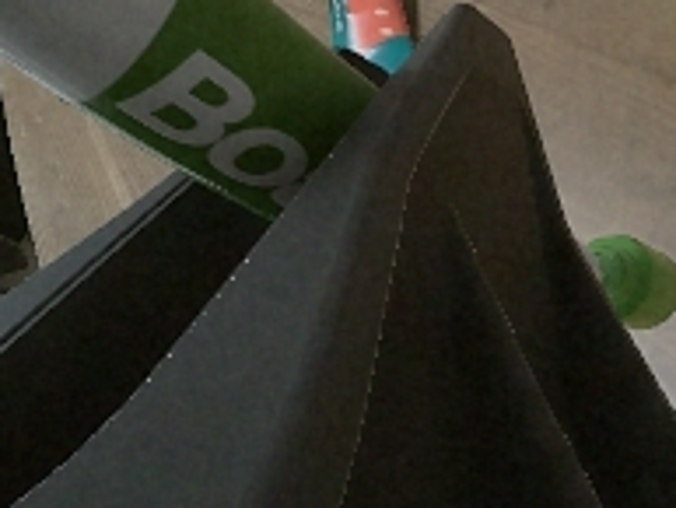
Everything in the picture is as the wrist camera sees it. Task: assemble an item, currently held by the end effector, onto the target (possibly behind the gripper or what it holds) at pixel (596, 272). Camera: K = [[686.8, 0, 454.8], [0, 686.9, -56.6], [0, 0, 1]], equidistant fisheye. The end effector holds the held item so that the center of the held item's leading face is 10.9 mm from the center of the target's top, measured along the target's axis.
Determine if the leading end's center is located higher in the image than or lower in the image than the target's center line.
lower
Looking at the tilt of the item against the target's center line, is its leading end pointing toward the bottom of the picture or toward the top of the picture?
down
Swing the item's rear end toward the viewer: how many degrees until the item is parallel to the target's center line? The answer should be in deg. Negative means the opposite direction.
2
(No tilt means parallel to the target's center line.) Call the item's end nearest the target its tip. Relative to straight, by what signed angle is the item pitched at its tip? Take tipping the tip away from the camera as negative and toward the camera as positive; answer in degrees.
+2°
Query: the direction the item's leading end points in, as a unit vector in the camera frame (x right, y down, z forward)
[0.52, 0.61, 0.60]
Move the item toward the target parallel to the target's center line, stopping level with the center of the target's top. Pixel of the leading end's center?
(578, 294)
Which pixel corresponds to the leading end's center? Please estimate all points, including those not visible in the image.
(552, 286)
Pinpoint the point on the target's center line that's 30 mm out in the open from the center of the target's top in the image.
(517, 241)
